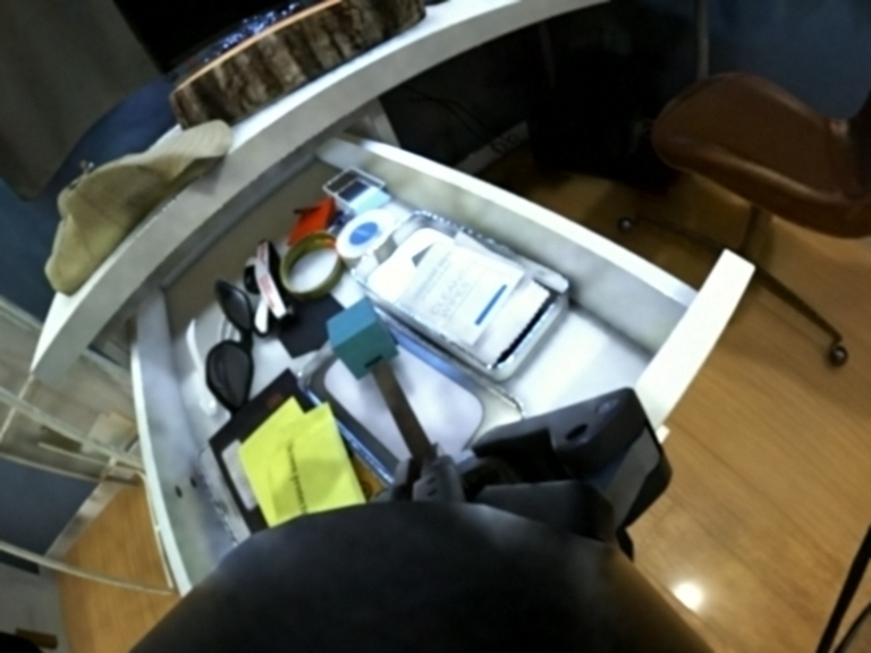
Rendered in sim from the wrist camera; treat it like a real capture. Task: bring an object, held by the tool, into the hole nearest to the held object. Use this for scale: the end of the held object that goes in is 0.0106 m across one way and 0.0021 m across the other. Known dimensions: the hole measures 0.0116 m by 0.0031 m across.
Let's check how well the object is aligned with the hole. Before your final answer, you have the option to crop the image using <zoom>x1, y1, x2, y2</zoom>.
<zoom>320, 300, 440, 420</zoom>
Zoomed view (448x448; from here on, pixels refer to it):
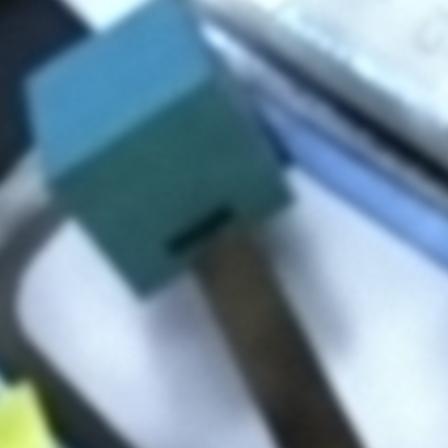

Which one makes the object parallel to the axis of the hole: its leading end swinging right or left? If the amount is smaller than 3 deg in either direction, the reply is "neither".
right

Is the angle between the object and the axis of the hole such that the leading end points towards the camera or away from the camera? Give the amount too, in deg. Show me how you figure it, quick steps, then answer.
Leading end at [218, 240]
30 mm back along its center line: [302, 406]
If it were straight, that would be at [264, 357]
The difference has a component of 71.8 px away from the camera
At about 6.01 px/mm, that's 71.8 / 6.01 = 11.9 mm
Its tail end leans asin(11.9 / 30) = 23° that way, so its leading end points towards the camera
Answer: towards, 23 deg

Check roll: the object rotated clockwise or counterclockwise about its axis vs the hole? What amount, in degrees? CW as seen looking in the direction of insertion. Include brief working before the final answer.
Across its leading end, its midline runs from [188, 258] to [249, 222]
Matched to the hole, that would run from [188, 259] to [248, 221]
So it's rolled about 2° clockwise
Answer: clockwise, 2 deg

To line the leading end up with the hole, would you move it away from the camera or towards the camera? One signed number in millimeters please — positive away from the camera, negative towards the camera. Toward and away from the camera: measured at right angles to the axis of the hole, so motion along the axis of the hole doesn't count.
3.2

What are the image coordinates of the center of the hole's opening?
[199, 231]

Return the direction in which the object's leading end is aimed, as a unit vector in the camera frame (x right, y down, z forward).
[-0.45, -0.69, 0.57]

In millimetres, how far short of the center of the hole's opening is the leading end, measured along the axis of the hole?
9.4 mm

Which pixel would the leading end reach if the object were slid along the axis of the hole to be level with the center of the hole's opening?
[206, 209]

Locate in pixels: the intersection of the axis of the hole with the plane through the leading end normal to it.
[211, 262]
